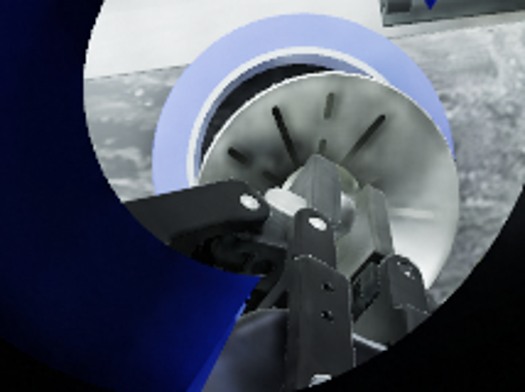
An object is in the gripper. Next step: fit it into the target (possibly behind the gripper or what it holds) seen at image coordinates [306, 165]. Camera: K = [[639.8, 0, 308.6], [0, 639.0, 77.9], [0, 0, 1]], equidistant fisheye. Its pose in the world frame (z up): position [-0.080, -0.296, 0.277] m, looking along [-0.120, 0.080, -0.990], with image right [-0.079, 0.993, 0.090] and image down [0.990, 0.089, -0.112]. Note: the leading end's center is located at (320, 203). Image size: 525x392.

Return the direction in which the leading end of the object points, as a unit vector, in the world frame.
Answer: [-0.07, -0.16, -0.98]
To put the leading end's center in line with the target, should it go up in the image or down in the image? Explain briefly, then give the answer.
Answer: Leading end at (320, 203), target at (306, 165)
Gap along the axis ≈ 9.5 mm
Pushed straight in, it lands at (317, 201)
Its miss has a component of 36.3 px down in the image
Scale that way ≈ 2.93 px/mm
Offset = 36.3 / 2.93 = 12.4 mm
Answer: Up
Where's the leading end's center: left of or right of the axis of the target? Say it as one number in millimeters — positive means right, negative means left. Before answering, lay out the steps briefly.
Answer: Leading end at (320, 203), target at (306, 165)
Gap along the axis ≈ 9.5 mm
Pushed straight in, it lands at (317, 201)
Its miss has a component of 10.7 px right
Scale that way ≈ 2.94 px/mm
Offset = 10.7 / 2.94 = 3.6 mm
Answer: 3.6
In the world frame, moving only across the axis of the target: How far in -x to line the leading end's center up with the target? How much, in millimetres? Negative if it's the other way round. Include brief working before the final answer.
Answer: Move right ≈ -3.6 mm, along [-0.08, 1.00, 0.00]
Move down in the image ≈ -12.4 mm, along [1.00, 0.08, 0.00]
x: -3.6 × -0.08 + -12.4 × 1.0 = -12.1 mm
Answer: 12.1
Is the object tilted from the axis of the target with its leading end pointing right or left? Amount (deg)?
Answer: Unclear from this view: probably between 24 degrees left and 16 degrees right. A closer look or another angle would help.
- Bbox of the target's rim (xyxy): [194, 54, 415, 275]
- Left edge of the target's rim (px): (192, 164)
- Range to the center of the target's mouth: 21.7 cm
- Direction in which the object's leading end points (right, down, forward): [-0.24, 0.03, 0.97]
